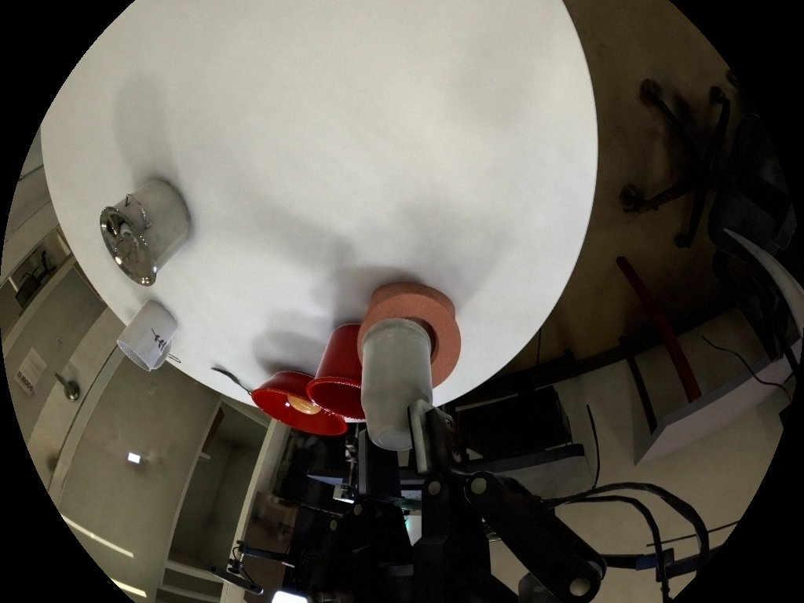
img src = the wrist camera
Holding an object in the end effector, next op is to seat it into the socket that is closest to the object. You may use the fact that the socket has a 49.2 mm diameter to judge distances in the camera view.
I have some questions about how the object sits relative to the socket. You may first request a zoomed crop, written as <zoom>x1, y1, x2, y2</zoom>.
<zoom>260, 230, 510, 480</zoom>
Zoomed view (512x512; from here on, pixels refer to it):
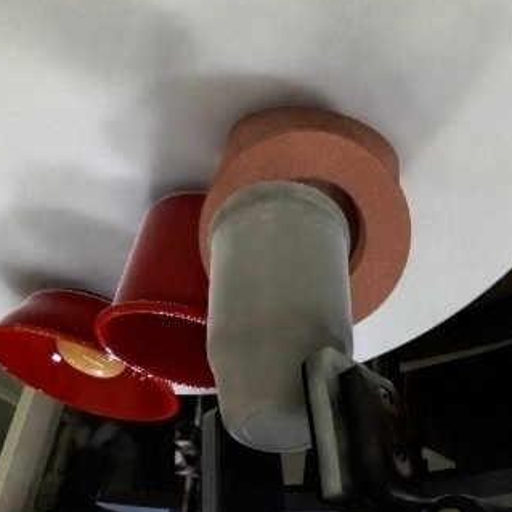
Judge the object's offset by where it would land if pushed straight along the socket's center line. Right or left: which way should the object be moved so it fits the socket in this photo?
right
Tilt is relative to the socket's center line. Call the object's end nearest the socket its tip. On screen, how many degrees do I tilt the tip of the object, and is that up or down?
27°, down
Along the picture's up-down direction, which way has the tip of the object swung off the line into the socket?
Upward
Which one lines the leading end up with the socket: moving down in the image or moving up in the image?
down
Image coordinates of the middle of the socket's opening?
(306, 237)
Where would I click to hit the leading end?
(278, 237)
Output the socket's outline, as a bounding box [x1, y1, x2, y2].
[245, 176, 366, 295]
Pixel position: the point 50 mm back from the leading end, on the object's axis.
(280, 357)
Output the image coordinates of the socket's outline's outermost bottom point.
(306, 295)
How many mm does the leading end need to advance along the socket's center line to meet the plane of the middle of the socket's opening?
Can't tell exactly when looking along the axis: about 28 to 52 mm. A look from the side would help.
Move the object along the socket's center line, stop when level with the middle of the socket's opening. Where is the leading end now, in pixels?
(277, 216)
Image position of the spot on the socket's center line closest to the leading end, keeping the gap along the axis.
(314, 263)
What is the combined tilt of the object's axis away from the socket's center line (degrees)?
27°
